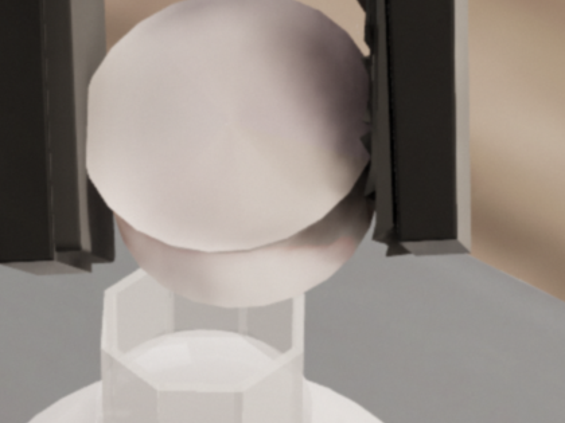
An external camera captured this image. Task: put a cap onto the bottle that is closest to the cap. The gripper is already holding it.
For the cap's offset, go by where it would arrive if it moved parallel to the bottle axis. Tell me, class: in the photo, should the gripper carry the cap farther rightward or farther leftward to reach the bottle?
It should carry it farther leftward.
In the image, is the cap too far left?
No
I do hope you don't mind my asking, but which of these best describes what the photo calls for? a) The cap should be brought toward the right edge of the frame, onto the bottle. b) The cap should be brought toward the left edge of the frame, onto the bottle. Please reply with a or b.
b
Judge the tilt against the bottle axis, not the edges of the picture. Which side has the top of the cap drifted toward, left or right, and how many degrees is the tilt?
Left, 7.2°
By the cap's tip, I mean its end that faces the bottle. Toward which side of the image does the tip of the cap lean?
Right
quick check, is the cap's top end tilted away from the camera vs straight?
no
